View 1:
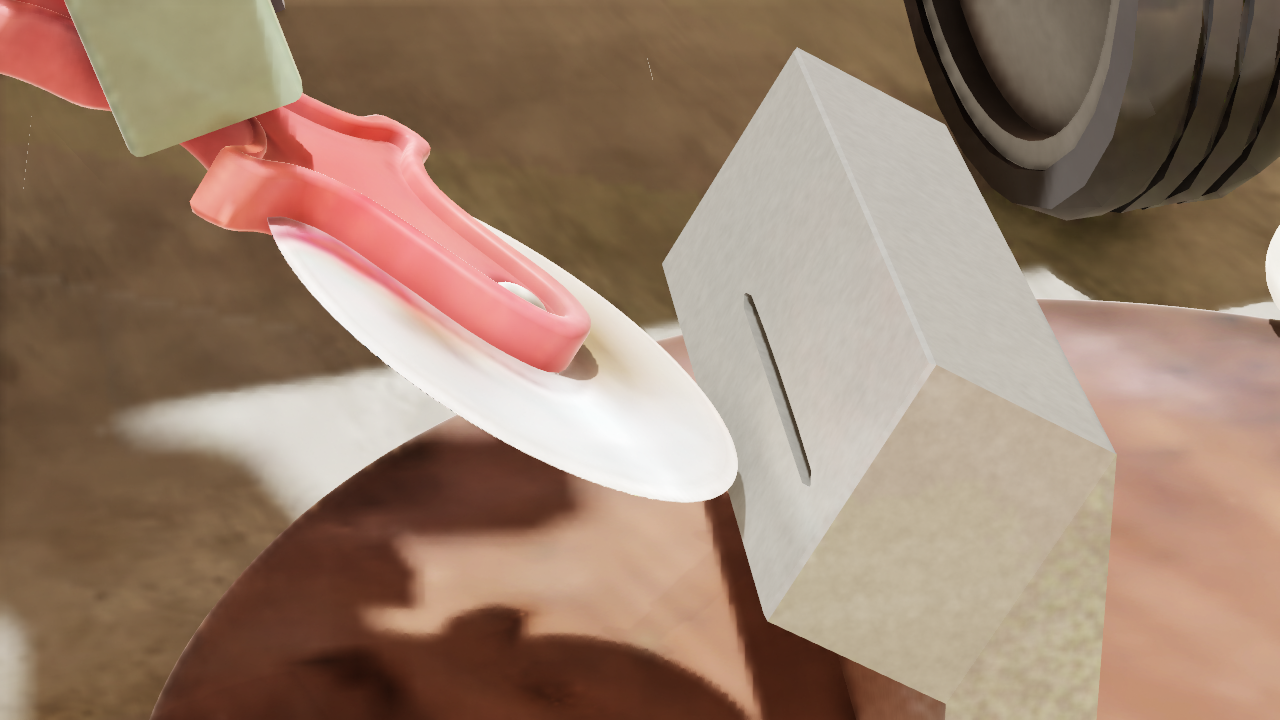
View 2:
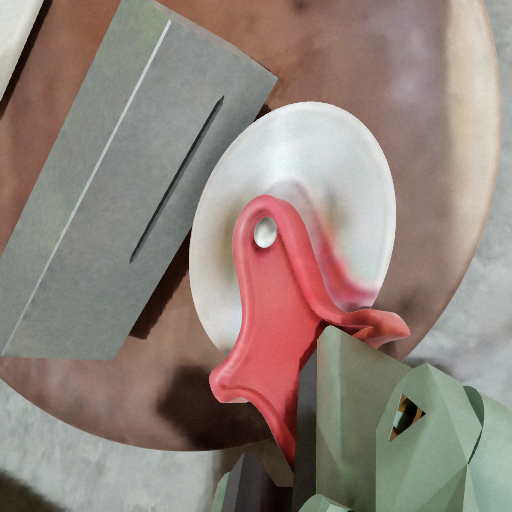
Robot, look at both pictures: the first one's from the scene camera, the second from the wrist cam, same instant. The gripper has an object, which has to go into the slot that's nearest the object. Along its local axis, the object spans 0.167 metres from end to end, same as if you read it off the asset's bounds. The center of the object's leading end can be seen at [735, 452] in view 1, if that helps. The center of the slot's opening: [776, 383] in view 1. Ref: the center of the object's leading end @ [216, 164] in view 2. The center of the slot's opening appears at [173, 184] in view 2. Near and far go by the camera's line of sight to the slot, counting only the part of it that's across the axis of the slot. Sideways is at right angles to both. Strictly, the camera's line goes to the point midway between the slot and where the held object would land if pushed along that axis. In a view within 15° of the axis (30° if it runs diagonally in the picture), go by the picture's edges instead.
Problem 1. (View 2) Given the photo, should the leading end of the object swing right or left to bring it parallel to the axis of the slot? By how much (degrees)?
left, 3 degrees

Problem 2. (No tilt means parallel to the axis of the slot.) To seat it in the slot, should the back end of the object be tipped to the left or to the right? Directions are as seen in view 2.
right

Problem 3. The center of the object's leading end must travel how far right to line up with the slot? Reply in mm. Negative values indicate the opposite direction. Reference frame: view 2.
-13.5

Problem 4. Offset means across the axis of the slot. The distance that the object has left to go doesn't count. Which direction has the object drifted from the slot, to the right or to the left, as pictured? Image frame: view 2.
It has drifted to the right.
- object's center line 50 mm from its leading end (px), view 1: [409, 275]
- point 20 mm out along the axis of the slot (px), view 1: [648, 321]
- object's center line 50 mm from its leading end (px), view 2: [304, 270]
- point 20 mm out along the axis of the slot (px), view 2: [204, 221]
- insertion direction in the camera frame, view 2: [-0.51, -0.59, 0.63]
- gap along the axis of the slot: 4.0 mm
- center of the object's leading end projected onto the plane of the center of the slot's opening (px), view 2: [210, 157]
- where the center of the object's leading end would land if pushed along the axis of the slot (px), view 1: [761, 464]

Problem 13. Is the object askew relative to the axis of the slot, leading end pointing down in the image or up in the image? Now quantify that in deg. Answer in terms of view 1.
down, 3 degrees

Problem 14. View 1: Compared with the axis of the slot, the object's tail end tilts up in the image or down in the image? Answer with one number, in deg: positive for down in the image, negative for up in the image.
-3
